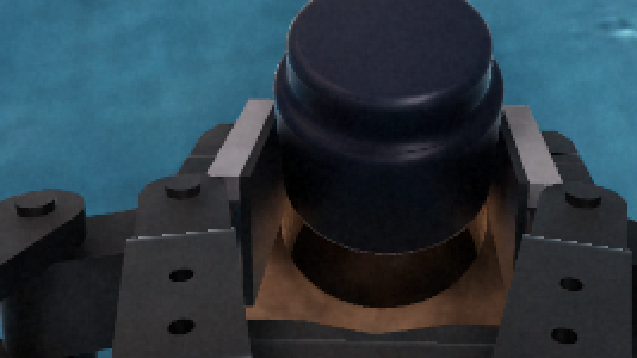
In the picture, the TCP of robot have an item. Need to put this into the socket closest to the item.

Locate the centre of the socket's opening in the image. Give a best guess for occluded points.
(383, 210)

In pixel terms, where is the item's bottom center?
(387, 173)

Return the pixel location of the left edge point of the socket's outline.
(280, 211)

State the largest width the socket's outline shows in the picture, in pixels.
206

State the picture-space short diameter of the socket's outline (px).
179

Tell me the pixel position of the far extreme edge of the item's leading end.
(386, 102)

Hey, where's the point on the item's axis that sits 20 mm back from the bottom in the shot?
(388, 97)

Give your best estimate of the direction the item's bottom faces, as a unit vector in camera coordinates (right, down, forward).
[-0.02, 0.79, 0.62]

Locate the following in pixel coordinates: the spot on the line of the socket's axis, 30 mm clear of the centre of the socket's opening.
(382, 117)

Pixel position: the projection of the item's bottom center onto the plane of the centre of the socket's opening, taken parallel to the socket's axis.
(387, 200)

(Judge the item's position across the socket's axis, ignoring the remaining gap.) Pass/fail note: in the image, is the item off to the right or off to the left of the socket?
Off to the right

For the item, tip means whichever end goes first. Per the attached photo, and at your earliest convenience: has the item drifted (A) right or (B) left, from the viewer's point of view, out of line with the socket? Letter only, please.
A

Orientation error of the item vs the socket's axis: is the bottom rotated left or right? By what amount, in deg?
1 degree left

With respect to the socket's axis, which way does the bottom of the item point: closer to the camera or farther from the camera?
closer

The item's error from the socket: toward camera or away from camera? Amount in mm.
Away from camera, 2.4 mm.

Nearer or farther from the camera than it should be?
farther
